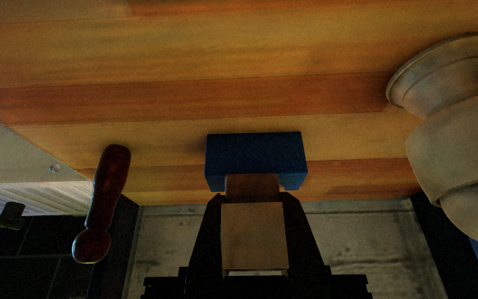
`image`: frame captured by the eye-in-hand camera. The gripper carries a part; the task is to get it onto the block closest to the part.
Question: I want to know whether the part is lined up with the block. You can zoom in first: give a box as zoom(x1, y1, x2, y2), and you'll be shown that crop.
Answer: zoom(180, 139, 340, 299)
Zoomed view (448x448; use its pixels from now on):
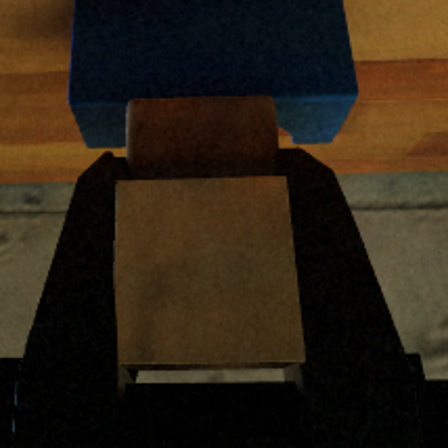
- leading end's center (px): (202,199)
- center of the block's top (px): (202,185)
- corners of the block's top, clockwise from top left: (124,166), (283,161), (268,201), (136,205)
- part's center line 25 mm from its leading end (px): (207,343)
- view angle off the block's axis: 74.1°
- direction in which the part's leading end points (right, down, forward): [-0.01, -0.87, 0.49]
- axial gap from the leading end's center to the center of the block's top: 5.5 mm
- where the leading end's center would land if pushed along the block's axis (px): (200,171)
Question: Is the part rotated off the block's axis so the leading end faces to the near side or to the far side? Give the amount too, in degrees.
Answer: 0.0°
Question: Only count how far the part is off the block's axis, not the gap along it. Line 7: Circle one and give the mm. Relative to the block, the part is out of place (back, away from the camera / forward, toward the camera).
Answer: Forward, toward the camera, 9.8 mm
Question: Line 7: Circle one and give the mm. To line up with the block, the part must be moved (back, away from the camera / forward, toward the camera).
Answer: Back, away from the camera, 9.8 mm
